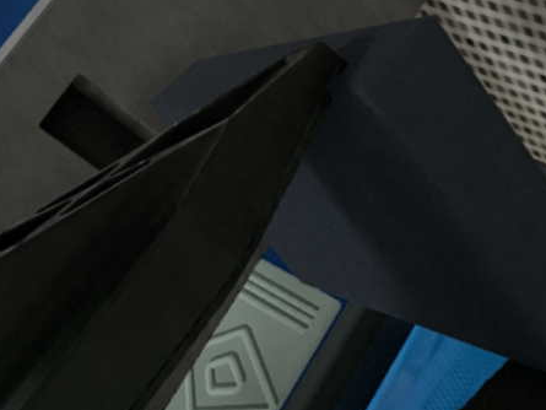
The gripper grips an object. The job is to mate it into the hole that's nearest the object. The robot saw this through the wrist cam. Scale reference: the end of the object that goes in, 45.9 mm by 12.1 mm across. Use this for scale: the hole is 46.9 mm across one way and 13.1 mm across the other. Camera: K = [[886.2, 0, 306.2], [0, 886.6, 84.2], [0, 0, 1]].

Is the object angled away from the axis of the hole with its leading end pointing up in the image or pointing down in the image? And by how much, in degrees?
0 degrees
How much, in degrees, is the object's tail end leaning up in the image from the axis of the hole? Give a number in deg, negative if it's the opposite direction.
0
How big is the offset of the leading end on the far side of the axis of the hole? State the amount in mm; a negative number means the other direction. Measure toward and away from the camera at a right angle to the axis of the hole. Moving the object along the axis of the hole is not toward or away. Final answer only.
10.3
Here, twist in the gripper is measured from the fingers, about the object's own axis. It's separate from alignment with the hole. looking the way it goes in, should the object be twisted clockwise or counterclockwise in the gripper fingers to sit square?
counterclockwise
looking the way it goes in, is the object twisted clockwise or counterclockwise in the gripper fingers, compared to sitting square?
clockwise
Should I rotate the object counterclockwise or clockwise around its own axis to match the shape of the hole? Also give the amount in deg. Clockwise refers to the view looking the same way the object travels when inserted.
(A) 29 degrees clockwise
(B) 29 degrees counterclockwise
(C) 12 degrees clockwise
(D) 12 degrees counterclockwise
D
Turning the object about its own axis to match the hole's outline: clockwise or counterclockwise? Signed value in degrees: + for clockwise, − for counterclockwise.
-12
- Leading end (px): (250, 174)
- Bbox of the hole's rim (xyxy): [37, 72, 252, 256]
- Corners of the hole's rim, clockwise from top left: (78, 72), (252, 204), (218, 256), (37, 125)
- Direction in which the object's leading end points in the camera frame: [-0.45, 0.02, 0.89]
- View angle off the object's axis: 24 degrees
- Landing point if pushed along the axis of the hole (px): (199, 166)
